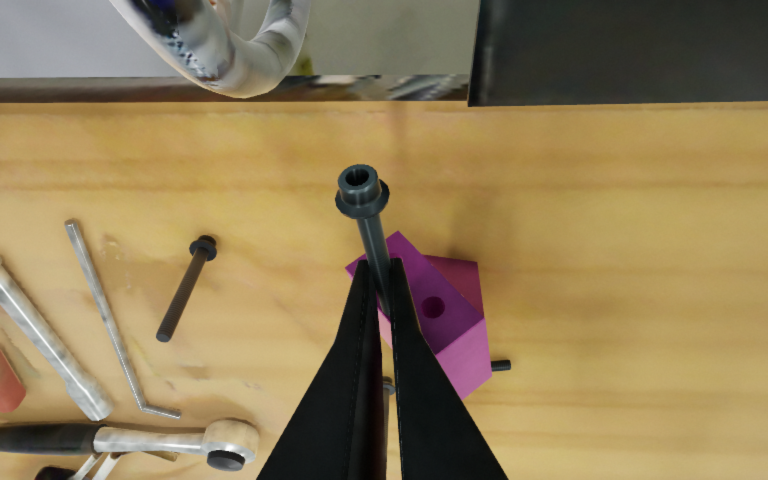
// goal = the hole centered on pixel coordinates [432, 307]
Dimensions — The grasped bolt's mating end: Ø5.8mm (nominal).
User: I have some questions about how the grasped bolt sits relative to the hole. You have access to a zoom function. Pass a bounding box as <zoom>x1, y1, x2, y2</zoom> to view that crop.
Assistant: <zoom>290, 210, 470, 390</zoom>
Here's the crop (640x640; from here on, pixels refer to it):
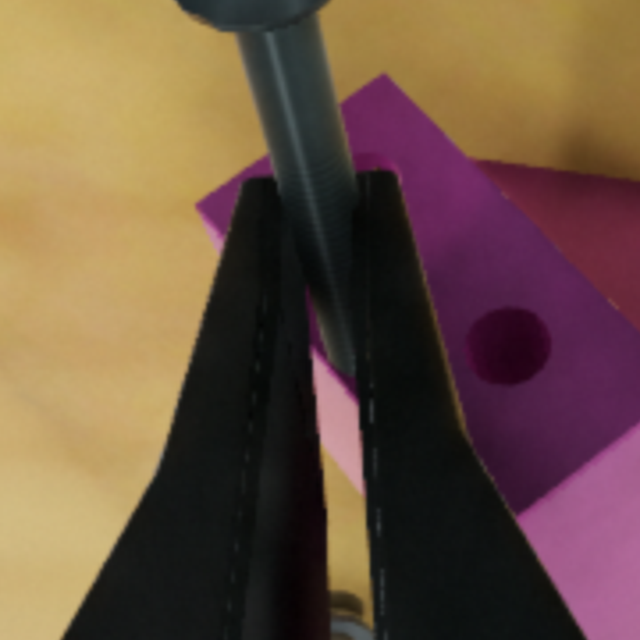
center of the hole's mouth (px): [507, 345]
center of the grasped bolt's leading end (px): [361, 351]
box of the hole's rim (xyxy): [463, 307, 552, 385]
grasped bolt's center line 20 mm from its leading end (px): [327, 218]
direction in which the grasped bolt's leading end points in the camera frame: [0.14, 0.61, 0.78]
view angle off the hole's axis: 29°
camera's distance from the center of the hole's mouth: 15.6 cm
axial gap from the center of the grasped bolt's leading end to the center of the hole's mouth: 4.5 mm
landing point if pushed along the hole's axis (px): [371, 375]
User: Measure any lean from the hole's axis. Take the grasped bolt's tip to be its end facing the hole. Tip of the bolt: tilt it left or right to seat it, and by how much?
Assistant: Right by 4°
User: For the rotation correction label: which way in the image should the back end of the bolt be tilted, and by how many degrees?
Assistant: Left, 4°
